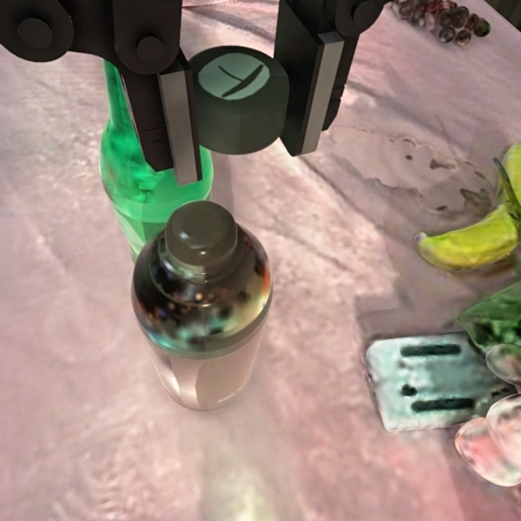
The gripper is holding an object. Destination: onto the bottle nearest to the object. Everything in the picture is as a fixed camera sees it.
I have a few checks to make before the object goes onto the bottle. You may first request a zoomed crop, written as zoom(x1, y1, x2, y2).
zoom(100, 50, 340, 290)
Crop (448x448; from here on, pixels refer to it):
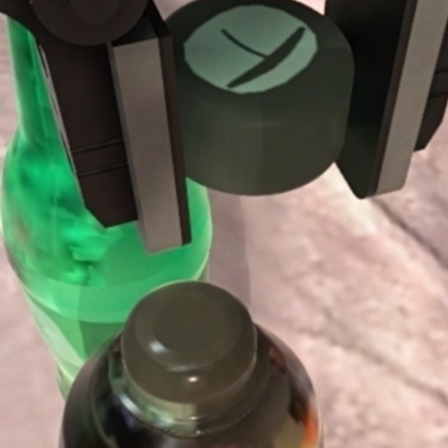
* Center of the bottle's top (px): [188, 321]
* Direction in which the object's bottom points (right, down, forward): [-0.07, 0.50, 0.86]
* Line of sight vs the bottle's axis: 36 degrees
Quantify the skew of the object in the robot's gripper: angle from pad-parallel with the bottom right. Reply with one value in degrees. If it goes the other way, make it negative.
0
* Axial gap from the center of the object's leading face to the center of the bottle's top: 35.1 mm
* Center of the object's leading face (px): [249, 133]
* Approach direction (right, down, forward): [-0.07, 0.51, 0.86]
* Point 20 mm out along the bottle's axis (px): [181, 249]
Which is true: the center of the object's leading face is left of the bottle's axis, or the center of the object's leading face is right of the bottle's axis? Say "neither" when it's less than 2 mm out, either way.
Right
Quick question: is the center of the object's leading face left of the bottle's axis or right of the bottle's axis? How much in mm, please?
Right, 11.5 mm
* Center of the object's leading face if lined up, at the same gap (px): [175, 182]
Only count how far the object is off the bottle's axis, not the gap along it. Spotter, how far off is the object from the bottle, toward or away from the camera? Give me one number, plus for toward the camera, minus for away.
-10.4 mm
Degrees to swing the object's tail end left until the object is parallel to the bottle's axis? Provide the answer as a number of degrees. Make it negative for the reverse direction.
0
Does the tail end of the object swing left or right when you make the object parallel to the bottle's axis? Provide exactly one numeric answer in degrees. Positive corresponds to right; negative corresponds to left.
0
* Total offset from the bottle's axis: 15.6 mm
